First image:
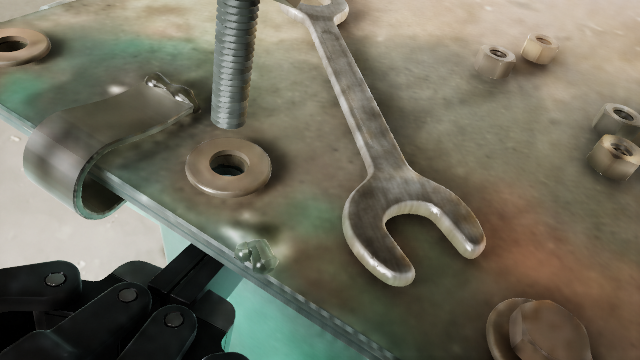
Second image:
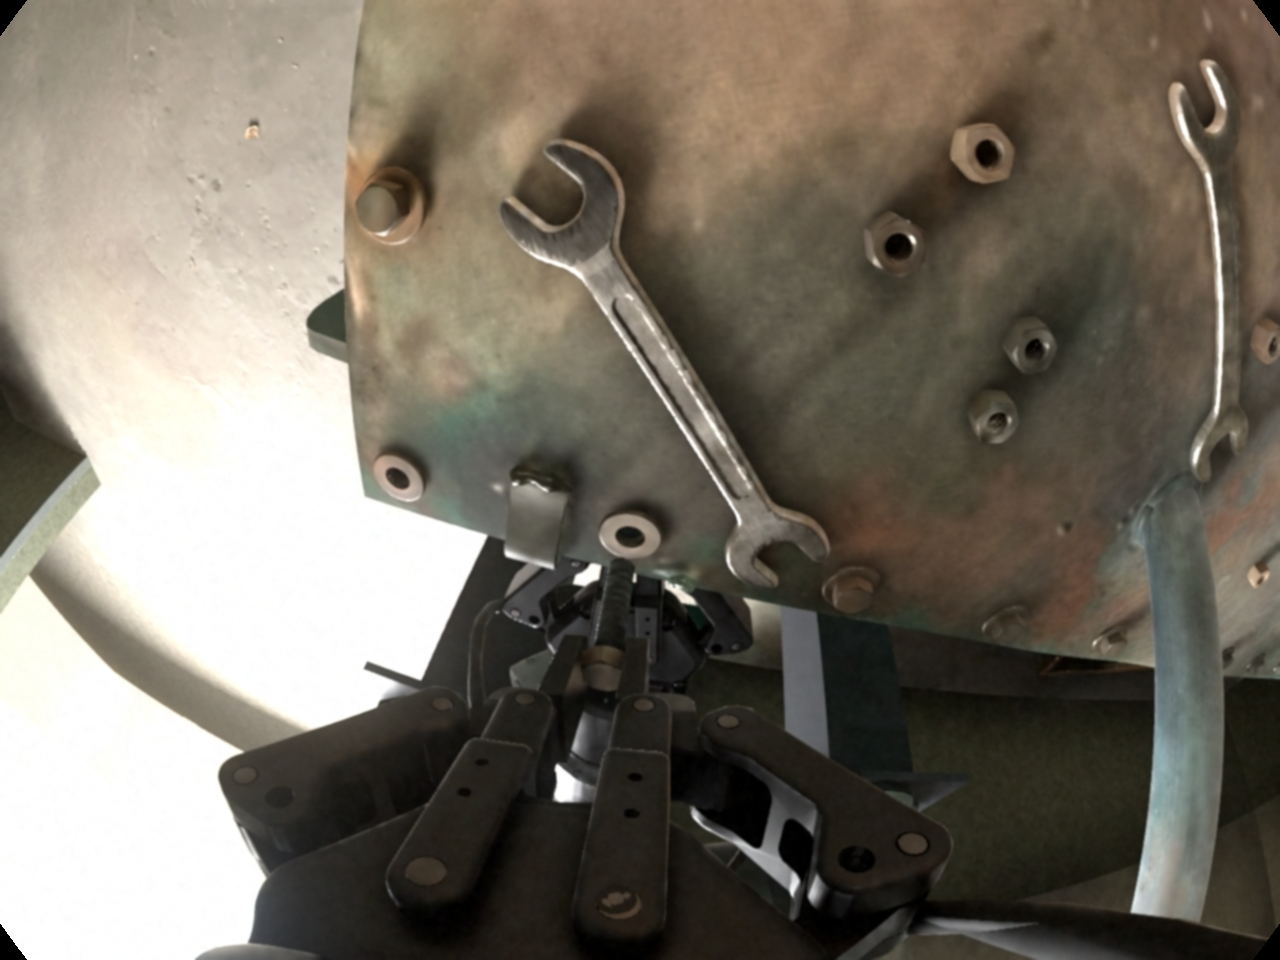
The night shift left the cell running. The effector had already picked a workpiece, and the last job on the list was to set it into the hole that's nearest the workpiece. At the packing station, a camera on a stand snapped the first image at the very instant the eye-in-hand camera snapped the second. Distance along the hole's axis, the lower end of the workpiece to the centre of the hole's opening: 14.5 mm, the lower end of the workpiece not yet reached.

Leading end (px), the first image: (228, 121)
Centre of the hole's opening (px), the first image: (229, 162)
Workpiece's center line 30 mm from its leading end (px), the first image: (237, 8)
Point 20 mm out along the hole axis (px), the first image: (230, 104)
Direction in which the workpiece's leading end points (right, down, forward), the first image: [-0.21, 0.72, 0.67]
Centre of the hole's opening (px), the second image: (630, 537)
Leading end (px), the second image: (622, 565)
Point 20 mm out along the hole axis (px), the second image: (621, 577)
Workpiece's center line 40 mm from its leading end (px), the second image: (606, 660)
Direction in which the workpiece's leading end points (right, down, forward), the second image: [0.09, -0.58, 0.81]
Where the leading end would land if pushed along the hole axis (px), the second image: (628, 537)
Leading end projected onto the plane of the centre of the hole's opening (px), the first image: (227, 162)

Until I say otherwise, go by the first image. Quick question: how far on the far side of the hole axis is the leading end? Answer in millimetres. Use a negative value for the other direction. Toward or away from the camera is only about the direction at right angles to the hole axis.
0.3

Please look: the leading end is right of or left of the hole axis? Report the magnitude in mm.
Left, 0.5 mm

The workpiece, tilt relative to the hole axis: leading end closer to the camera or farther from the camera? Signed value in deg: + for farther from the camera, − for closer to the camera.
-1

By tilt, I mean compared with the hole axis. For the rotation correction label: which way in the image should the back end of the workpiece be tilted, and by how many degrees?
Left, 3°

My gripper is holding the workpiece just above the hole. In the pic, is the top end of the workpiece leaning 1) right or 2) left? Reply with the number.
1

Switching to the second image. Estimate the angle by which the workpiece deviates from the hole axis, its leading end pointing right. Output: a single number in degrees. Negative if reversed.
-2

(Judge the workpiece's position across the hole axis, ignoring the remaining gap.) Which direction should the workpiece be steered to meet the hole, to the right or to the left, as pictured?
It should be steered to the right.

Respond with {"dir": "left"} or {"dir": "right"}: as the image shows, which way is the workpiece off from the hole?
{"dir": "left"}
